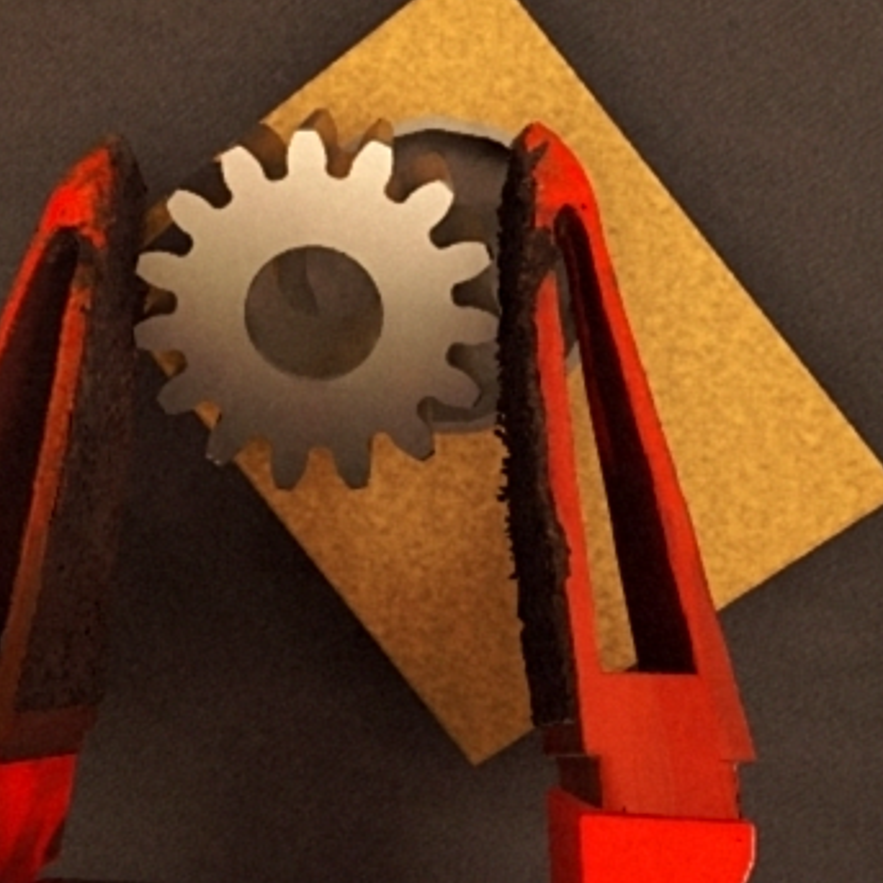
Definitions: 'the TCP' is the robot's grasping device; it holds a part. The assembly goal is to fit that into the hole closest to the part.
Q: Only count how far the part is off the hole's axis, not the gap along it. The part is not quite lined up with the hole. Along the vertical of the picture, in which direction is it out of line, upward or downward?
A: Upward
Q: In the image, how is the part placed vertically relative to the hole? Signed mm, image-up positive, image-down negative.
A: +4.2 mm
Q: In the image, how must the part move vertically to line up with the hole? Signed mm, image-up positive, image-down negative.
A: -4.2 mm
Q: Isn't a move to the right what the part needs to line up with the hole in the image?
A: Yes
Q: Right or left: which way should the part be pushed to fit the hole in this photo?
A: It should be pushed to the right.
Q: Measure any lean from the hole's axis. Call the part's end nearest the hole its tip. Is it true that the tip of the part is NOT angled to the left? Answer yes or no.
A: no
